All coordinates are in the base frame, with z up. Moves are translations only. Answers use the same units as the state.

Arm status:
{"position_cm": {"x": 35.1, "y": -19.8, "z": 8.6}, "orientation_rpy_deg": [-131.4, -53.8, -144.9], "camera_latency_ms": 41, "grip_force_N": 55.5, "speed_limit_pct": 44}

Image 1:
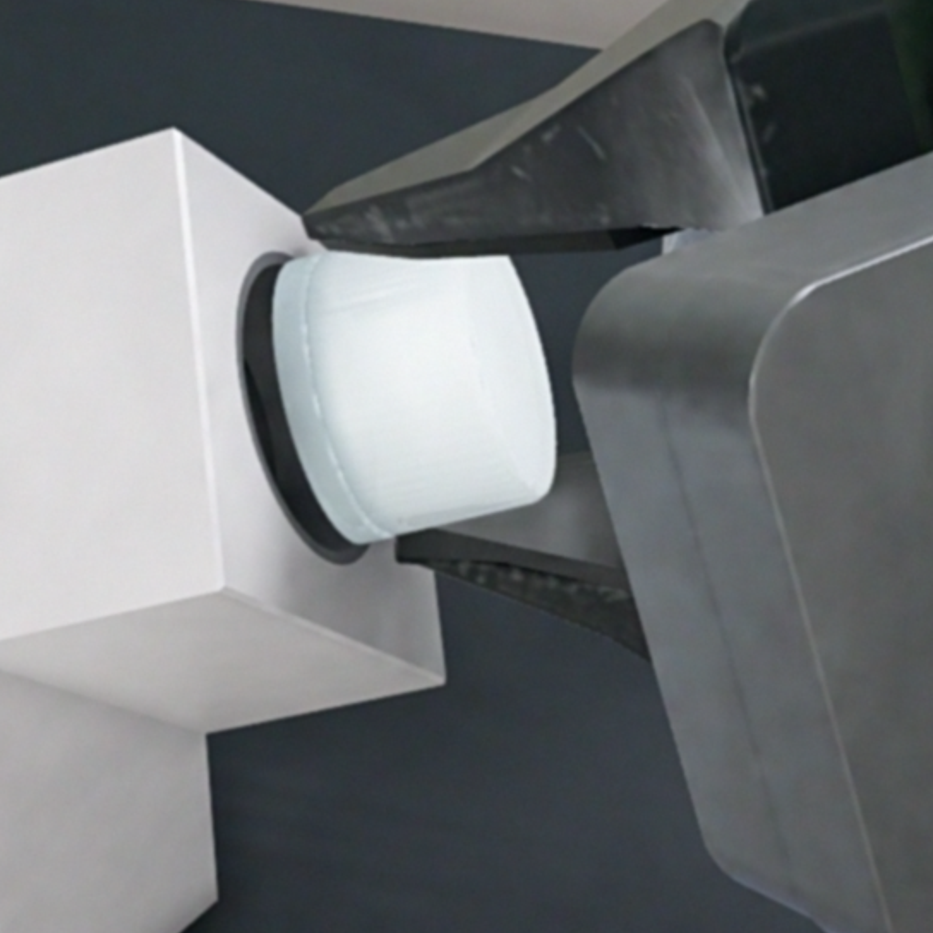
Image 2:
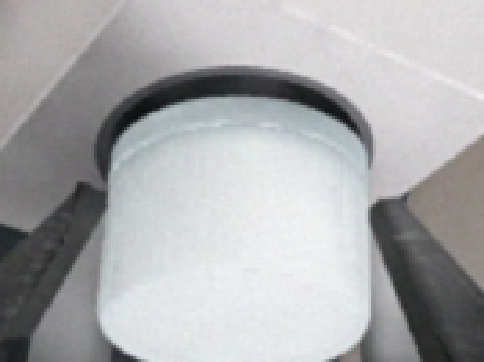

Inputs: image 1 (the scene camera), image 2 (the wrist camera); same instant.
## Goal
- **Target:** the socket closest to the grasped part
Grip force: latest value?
55.5 N

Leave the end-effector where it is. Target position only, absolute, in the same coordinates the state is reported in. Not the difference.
{"x": 35.1, "y": -19.8, "z": 8.6}
